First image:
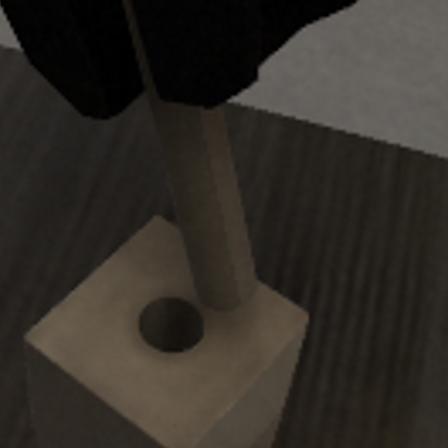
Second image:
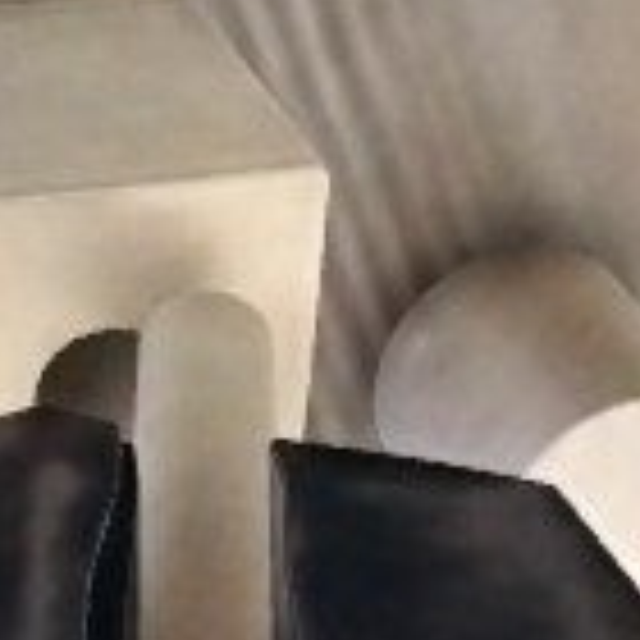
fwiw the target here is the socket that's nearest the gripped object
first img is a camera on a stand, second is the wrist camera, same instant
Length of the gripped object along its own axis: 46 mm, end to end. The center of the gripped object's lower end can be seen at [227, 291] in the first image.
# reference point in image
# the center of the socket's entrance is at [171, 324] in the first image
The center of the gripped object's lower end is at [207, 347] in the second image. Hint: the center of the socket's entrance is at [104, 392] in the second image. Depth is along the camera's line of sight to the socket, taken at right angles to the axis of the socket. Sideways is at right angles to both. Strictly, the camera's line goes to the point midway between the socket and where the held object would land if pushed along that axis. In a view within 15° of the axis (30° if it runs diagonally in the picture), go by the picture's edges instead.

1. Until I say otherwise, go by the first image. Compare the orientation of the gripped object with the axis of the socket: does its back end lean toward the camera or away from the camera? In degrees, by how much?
11° away

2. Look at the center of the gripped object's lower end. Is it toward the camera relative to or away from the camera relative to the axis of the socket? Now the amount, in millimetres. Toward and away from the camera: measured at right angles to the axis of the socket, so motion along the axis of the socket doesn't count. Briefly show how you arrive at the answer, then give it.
The first image: leading end at [227, 291], socket at [171, 324]
The second image: leading end at [207, 347], socket at [104, 392]
Let g be the gap along the axis, d the offset away from the first image's camera, and s the offset to the right in the first image
s ≈ 7.0 mm
In the first image it looks 5.3 mm out along the axis: 0.57 g + 0.82 d - 0.03 s = 5.3
In the second image it looks 0.9 mm out along the axis: 0.6 g - 0.8 d - 0.03 s = 0.9
Solving: g = 5.6 mm, d = 2.8 mm
Answer: 2.8 mm away

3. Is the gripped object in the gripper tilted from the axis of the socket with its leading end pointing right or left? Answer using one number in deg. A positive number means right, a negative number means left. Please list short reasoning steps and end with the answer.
Leading end at [227, 291]
20 mm back along its center line: [200, 172]
If it were straight, that would be at [243, 193]
The difference has a component of 45.4 px left
At about 7.98 px/mm, that's 45.4 / 7.98 = 5.7 mm
Its back end leans asin(5.7 / 20) = 17° that way, so its leading end points right
Answer: 17
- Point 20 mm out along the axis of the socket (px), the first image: [181, 232]
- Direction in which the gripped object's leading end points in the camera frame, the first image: [0.22, 0.81, 0.54]
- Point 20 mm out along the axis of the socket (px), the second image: [209, 566]
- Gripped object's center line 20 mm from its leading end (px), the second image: [206, 523]
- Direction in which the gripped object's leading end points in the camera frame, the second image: [0.02, -0.53, 0.85]
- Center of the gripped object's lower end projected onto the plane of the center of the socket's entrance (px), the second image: [177, 302]
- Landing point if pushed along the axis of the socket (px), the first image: [223, 314]

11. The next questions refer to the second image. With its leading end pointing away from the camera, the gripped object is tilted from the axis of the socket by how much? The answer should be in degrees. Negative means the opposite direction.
11

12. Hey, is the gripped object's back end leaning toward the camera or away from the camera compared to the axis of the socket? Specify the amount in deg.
11° toward
